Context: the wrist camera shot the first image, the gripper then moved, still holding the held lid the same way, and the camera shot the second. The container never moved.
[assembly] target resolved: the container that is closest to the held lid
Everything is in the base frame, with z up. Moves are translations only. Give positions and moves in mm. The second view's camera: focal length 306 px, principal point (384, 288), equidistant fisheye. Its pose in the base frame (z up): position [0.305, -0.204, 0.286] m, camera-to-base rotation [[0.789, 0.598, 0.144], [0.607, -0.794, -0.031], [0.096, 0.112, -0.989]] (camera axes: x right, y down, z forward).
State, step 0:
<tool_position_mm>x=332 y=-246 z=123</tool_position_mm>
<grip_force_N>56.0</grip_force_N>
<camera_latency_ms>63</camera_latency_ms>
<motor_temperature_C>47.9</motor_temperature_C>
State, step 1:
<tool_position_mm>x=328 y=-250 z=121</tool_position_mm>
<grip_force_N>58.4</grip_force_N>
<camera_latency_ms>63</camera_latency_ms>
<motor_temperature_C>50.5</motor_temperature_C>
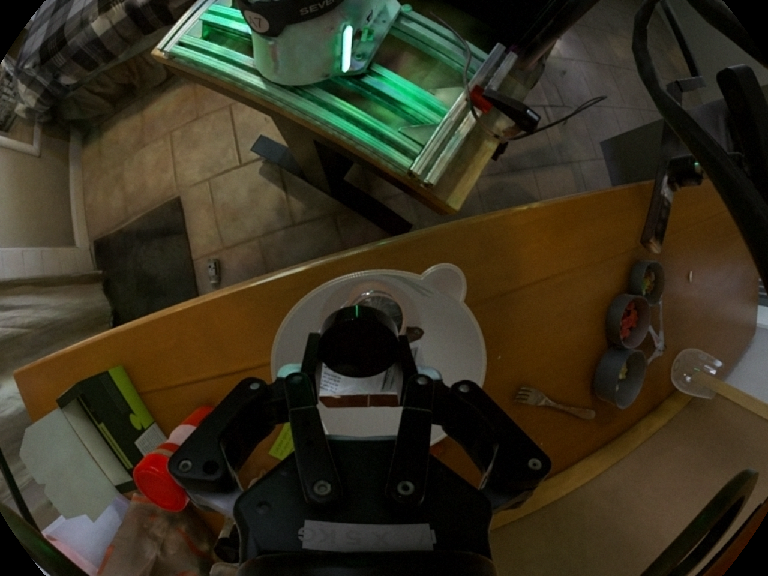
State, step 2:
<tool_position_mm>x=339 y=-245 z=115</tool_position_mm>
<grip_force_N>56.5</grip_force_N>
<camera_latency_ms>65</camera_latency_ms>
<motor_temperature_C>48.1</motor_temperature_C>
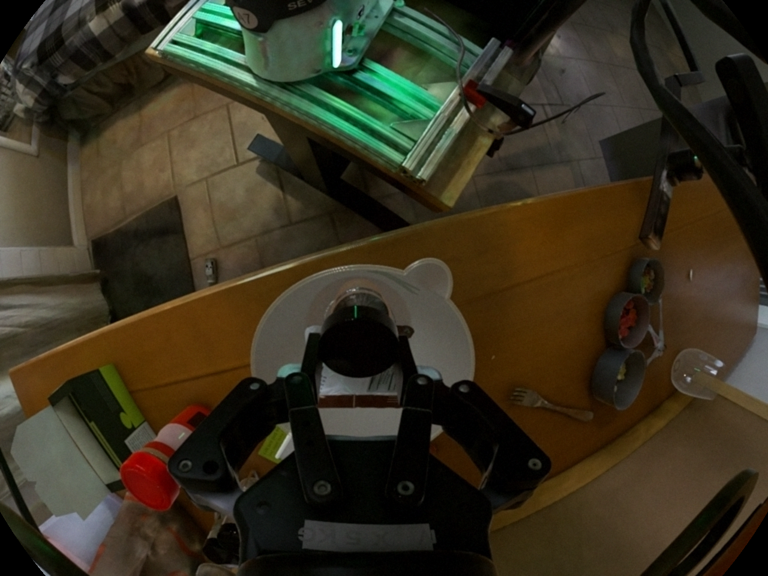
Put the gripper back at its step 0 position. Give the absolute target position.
x=332 y=-246 z=123

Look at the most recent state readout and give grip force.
56.5 N
